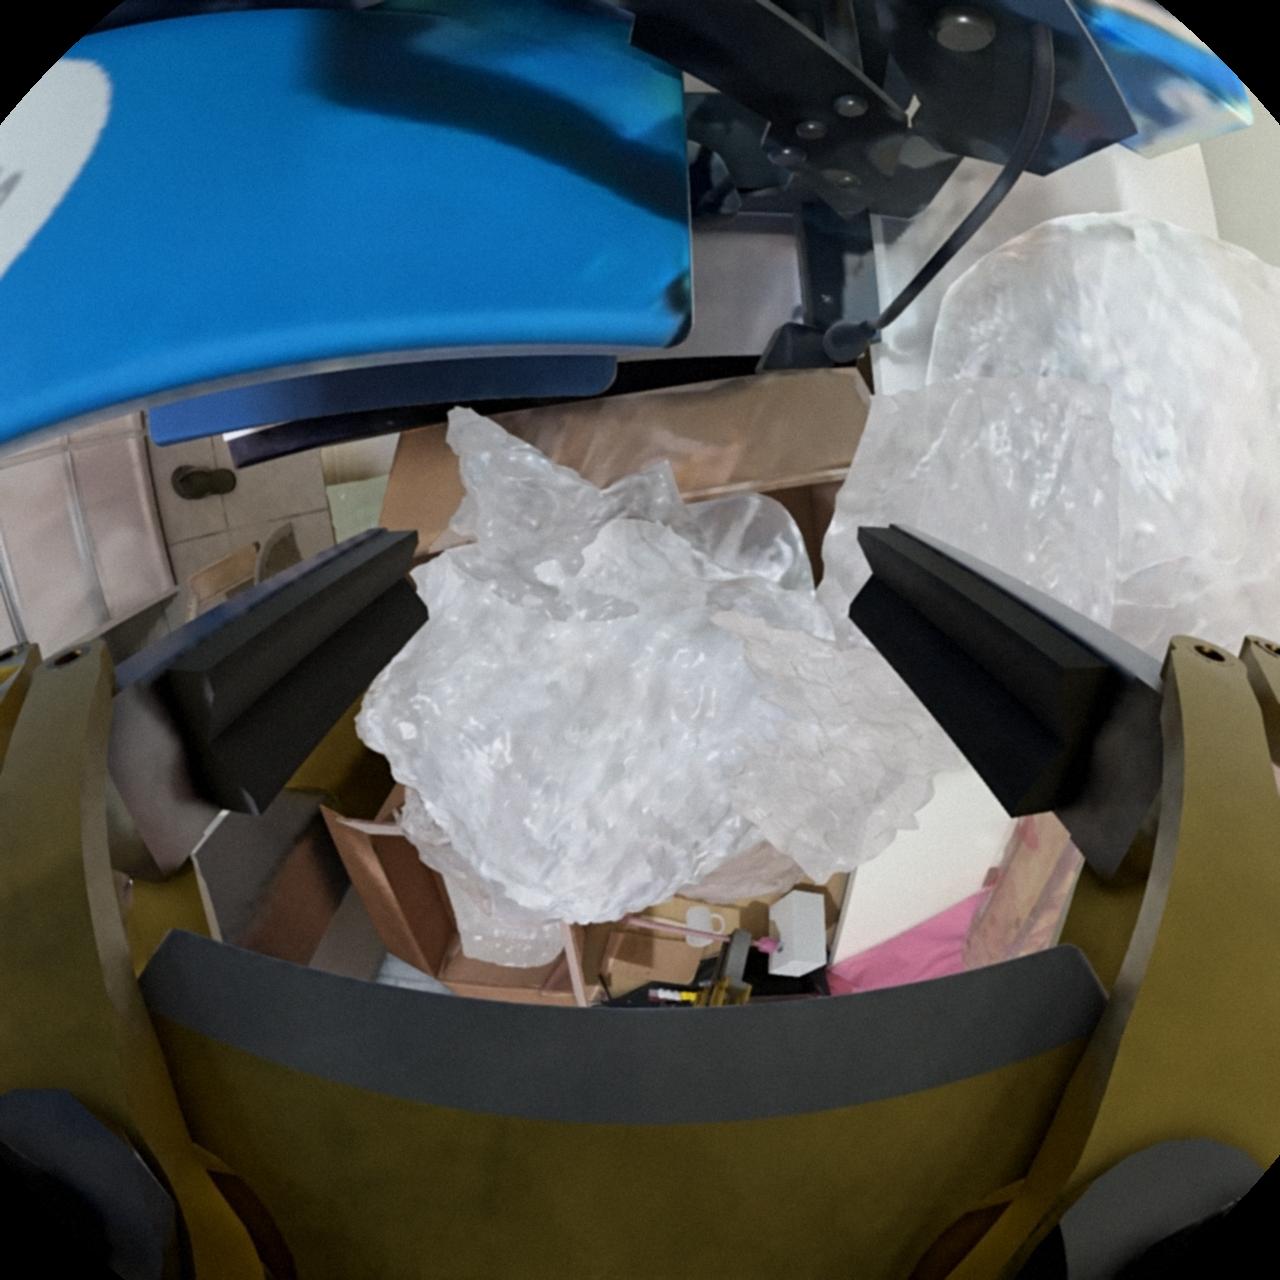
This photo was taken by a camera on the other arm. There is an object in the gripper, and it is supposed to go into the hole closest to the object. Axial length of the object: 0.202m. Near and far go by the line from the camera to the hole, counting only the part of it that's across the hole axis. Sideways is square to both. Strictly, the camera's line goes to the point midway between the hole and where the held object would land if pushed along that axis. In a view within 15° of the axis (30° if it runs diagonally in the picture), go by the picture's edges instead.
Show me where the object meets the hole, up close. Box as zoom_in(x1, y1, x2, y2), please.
zoom_in(720, 900, 820, 1000)
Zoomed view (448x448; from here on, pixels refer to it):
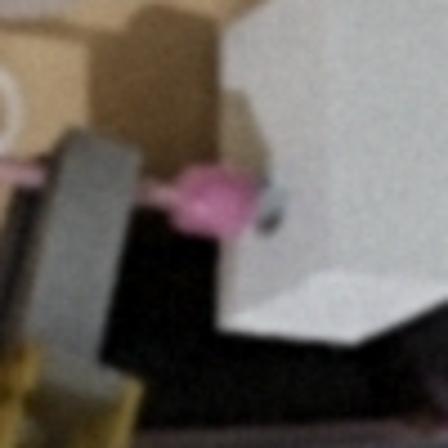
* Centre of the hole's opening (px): [269, 200]
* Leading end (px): [249, 207]
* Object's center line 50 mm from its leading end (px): [85, 183]
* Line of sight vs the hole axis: 62 degrees
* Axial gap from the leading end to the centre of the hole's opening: 6.7 mm
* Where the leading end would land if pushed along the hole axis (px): [270, 210]
